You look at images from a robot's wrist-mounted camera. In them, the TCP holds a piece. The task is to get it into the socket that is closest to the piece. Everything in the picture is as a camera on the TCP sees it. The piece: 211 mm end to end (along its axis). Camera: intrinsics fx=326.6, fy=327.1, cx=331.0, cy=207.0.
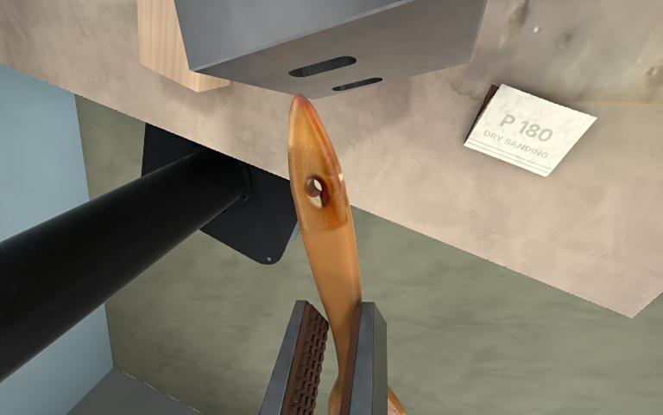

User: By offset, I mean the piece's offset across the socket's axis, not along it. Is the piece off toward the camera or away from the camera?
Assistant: toward the camera

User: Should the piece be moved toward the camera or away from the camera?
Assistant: away from the camera

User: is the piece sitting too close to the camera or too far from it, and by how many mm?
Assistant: too close to the camera, 3.0 mm

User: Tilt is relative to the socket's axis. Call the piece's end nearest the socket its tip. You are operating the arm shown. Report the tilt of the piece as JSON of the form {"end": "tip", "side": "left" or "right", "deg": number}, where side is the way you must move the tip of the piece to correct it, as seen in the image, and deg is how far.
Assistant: {"end": "tip", "side": "right", "deg": 2}

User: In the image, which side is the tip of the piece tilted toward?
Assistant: Left

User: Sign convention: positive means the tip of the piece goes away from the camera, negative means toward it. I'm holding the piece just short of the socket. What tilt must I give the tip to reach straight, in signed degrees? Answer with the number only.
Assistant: 5

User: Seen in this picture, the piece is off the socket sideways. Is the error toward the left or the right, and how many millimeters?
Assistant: Toward the left, 9.6 mm

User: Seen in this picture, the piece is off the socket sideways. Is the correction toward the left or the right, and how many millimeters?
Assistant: Toward the right, 9.6 mm

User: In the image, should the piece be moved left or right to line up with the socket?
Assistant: Right
